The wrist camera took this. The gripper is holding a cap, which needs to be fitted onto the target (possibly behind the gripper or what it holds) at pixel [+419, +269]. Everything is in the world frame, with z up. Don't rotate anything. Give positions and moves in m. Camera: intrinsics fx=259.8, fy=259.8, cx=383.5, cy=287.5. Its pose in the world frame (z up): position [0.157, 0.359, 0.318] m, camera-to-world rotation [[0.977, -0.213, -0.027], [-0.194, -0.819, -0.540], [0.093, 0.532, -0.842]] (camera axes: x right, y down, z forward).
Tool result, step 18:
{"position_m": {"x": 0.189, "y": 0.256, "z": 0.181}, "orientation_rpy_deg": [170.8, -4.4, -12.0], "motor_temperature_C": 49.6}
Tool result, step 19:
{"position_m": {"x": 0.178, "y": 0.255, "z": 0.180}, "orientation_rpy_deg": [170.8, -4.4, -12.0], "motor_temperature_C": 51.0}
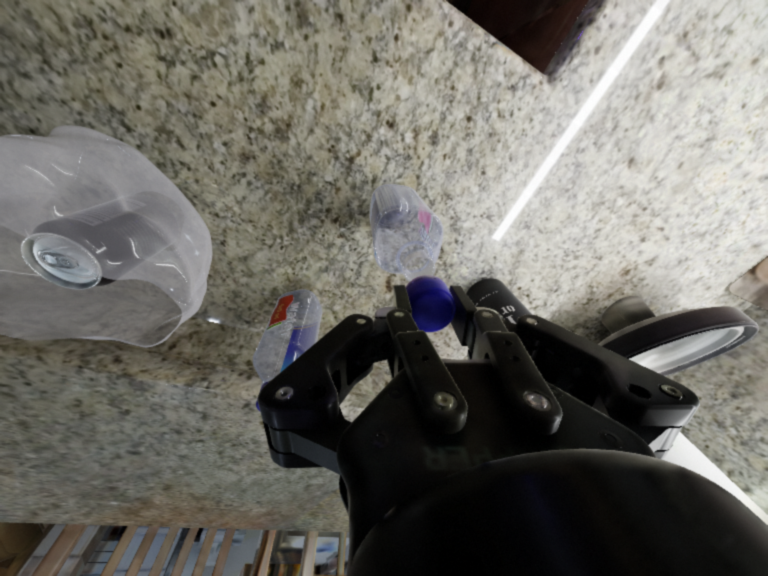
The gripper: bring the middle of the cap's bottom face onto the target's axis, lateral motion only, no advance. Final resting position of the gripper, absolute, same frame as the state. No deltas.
{"x": 0.181, "y": 0.255, "z": 0.180}
